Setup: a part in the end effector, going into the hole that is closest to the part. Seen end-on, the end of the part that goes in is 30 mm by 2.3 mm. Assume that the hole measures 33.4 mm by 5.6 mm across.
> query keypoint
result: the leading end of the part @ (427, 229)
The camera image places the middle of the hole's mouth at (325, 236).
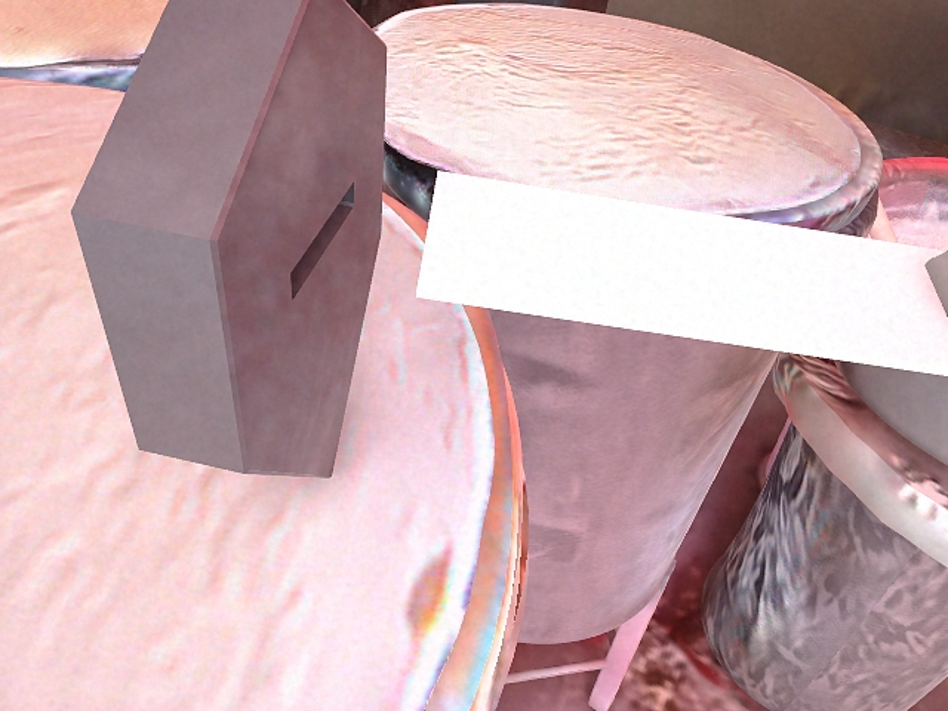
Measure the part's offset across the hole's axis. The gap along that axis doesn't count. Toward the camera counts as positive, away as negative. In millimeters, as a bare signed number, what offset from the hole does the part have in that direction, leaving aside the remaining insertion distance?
8.5
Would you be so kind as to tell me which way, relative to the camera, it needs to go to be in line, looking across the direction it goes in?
Away from the camera
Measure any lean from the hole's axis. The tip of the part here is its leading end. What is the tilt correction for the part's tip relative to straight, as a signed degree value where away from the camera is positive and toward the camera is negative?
+8.2°
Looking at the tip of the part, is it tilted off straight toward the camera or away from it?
Toward
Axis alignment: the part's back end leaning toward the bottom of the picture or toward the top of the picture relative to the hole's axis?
Up
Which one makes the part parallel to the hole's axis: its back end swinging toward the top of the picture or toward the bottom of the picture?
Down
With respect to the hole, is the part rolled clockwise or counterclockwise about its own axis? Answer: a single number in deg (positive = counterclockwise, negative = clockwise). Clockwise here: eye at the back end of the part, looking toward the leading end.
+10.0
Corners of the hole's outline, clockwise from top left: (354, 181), (354, 206), (292, 301), (290, 273)
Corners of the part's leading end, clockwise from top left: (438, 169), (436, 178), (415, 298), (416, 289)
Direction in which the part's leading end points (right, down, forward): [-0.99, -0.15, -0.07]
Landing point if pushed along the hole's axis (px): (315, 207)
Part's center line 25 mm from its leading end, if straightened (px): (573, 258)
